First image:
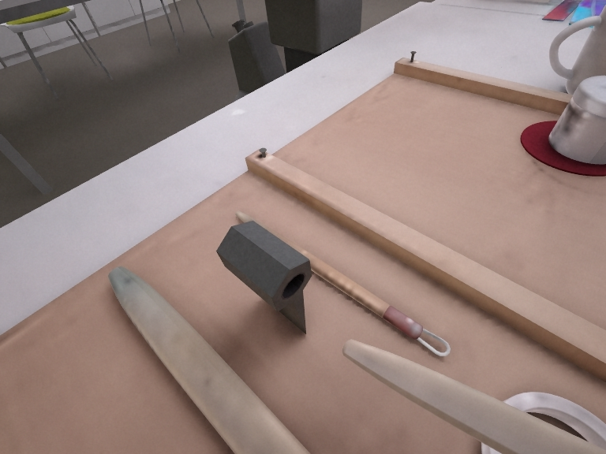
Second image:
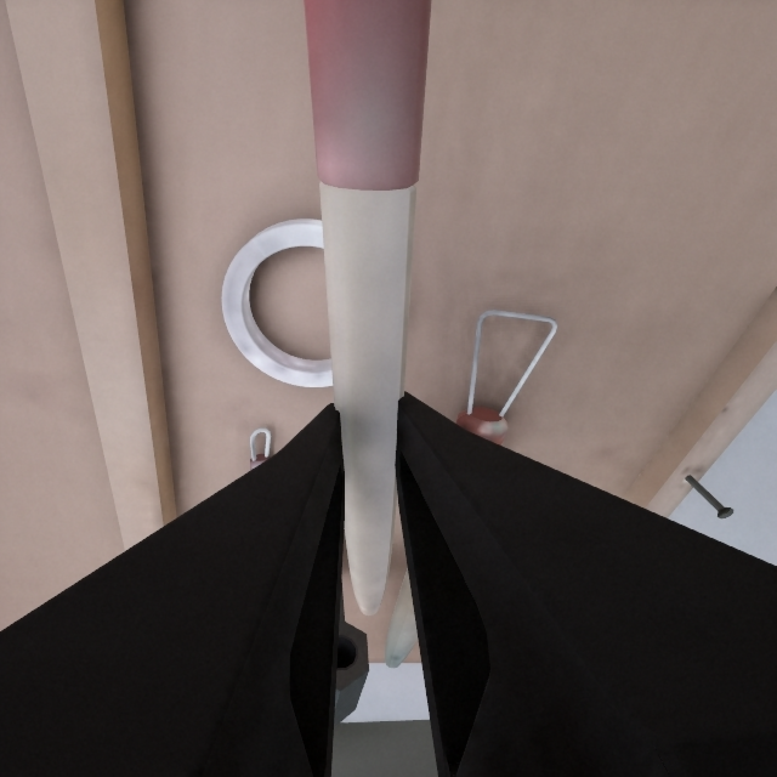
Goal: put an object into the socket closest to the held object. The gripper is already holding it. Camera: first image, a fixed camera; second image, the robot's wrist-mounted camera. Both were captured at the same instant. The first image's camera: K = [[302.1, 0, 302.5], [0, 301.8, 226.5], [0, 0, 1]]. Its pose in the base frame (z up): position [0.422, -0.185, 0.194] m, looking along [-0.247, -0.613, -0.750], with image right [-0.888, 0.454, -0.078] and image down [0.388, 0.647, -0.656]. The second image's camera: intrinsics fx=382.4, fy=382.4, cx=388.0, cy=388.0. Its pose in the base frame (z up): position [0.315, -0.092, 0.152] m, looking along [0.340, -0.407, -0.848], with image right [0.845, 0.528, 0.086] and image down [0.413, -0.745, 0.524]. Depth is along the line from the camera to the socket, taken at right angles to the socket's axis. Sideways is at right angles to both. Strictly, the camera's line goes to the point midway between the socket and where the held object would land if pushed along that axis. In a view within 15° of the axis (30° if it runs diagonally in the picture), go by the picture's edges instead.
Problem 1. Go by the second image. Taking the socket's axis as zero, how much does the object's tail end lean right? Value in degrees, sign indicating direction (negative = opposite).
-8
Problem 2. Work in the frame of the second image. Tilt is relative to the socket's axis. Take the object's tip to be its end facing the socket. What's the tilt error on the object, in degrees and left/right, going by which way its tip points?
8° right
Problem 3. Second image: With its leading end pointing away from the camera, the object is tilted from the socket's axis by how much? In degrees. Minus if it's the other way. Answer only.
10
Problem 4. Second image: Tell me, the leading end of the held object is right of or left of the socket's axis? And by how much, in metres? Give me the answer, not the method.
Right, 0.0070 m
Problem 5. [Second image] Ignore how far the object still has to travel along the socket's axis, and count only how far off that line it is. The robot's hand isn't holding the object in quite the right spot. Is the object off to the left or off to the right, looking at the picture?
It's off to the right.
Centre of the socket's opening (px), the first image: [293, 285]
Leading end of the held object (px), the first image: [345, 346]
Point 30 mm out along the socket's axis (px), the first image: [344, 325]
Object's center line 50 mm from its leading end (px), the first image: [483, 416]
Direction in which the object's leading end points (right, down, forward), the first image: [-0.83, -0.27, 0.49]
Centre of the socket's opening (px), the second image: [339, 651]
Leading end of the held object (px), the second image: [369, 608]
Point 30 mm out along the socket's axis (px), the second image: [349, 614]
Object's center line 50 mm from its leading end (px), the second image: [368, 541]
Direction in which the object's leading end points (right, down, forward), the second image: [-0.03, 0.78, 0.63]
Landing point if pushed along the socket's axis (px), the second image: [356, 653]
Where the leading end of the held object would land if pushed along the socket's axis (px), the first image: [283, 295]
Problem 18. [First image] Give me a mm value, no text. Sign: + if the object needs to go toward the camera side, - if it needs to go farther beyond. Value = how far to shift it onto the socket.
-2.7
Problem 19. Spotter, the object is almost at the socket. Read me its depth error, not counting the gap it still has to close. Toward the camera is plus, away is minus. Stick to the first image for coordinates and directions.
+2.7 mm
